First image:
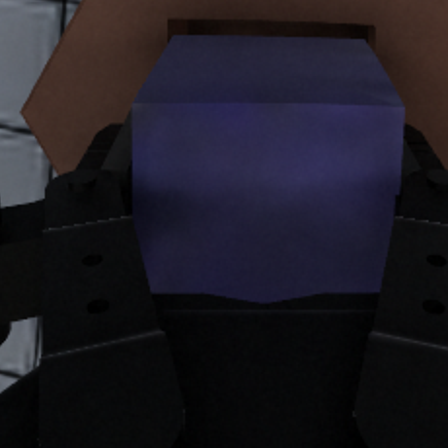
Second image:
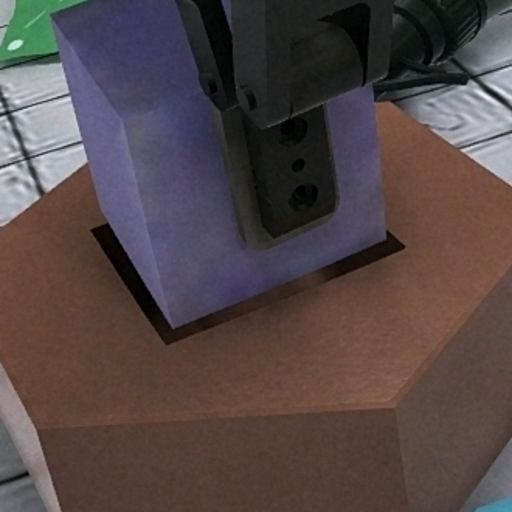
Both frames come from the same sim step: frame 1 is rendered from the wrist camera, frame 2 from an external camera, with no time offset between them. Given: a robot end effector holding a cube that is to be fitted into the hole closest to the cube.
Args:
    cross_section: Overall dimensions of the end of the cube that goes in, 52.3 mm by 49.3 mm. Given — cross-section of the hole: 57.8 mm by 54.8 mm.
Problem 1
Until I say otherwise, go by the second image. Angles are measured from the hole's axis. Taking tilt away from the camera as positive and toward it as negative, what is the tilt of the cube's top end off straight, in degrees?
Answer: -7°
